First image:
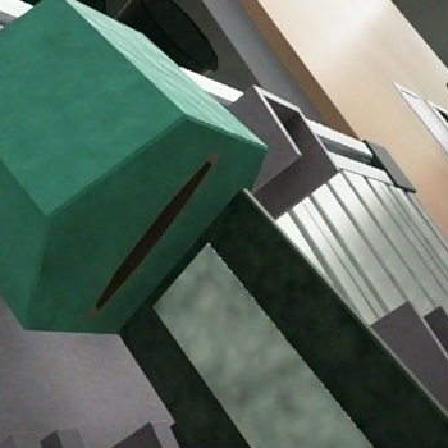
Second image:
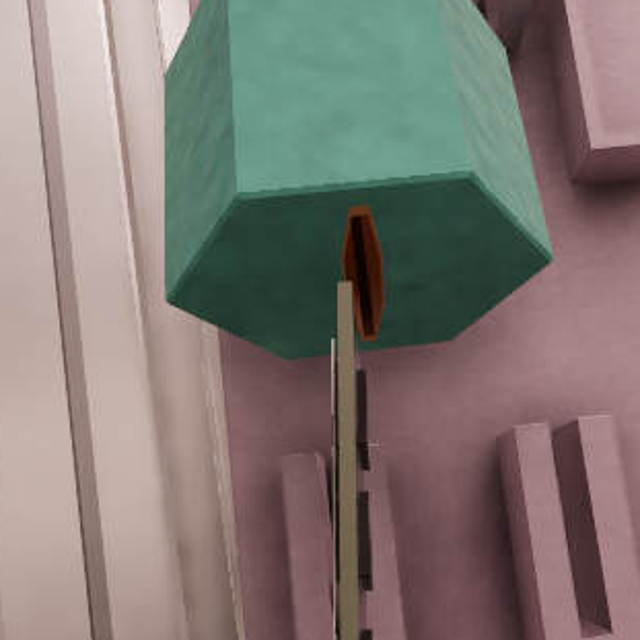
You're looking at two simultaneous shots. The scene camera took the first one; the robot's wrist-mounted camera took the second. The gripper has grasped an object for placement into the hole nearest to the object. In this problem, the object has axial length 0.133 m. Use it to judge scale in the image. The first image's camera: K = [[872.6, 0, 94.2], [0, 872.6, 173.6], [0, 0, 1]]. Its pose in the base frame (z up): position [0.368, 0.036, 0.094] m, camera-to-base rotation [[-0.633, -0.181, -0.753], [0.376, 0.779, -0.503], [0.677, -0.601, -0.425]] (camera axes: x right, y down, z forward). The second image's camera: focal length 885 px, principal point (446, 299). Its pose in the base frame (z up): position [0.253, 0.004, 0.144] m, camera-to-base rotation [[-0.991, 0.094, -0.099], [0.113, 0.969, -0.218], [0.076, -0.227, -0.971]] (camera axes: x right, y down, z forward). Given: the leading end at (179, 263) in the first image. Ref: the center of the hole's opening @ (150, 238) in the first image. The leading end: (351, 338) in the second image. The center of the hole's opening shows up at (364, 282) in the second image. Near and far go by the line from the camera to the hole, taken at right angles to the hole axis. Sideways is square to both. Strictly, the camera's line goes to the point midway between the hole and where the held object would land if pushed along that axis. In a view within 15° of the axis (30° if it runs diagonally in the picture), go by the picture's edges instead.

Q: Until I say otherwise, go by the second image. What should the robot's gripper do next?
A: Tilt the object's tail end 5° right and 2° to the near side, pivoting on its leading end. Move the object 2.4 mm right and 1.9 mm to the far side. Then slide it straight in.
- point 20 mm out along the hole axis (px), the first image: (226, 324)
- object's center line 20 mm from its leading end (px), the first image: (253, 360)
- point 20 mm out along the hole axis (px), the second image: (381, 429)
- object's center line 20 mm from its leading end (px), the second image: (354, 501)
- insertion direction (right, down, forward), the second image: [-0.15, -0.88, 0.45]
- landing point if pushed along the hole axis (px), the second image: (345, 278)
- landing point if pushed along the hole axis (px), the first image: (148, 228)
